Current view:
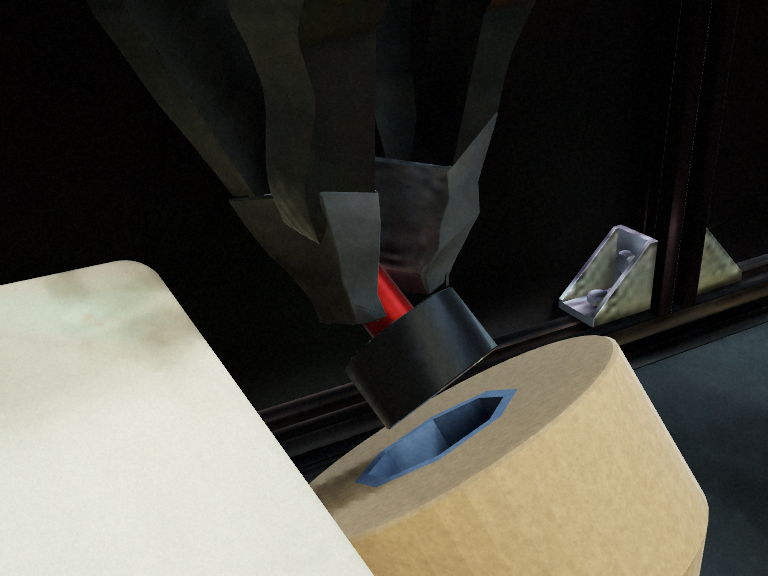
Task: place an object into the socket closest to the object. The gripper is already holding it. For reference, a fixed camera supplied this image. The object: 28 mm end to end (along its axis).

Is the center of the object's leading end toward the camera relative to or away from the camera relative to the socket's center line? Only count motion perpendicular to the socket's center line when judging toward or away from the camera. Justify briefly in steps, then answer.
Leading end at [443, 388], socket at [435, 435]
Gap along the axis ≈ 8.0 mm
Pushed straight in, it lands at [464, 425]
Its miss has a component of 5.8 px toward the camera
Scale that way ≈ 1.14 px/mm
Offset = 5.8 / 1.14 = 5.1 mm
Answer: toward
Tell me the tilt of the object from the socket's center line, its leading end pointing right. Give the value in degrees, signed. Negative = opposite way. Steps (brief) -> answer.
Leading end at [443, 388]
10 mm back along its center line: [410, 346]
If it were straight, that would be at [416, 342]
The difference has a component of 6.2 px left
At about 5.32 px/mm, that's 6.2 / 5.32 = 1.2 mm
Its back end leans asin(1.2 / 10) = 7° that way, so its leading end points right
Answer: 7
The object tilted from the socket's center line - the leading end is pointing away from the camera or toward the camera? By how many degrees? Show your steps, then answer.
If it were straight, the object would be seen about 80° from end-on
It's seen about 91° from end-on
Its back end leans 91 - 80 = 11° away from the camera, so its leading end points toward the camera
Answer: toward, 11°
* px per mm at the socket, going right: 5.2
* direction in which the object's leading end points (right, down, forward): [0.60, 0.79, -0.14]
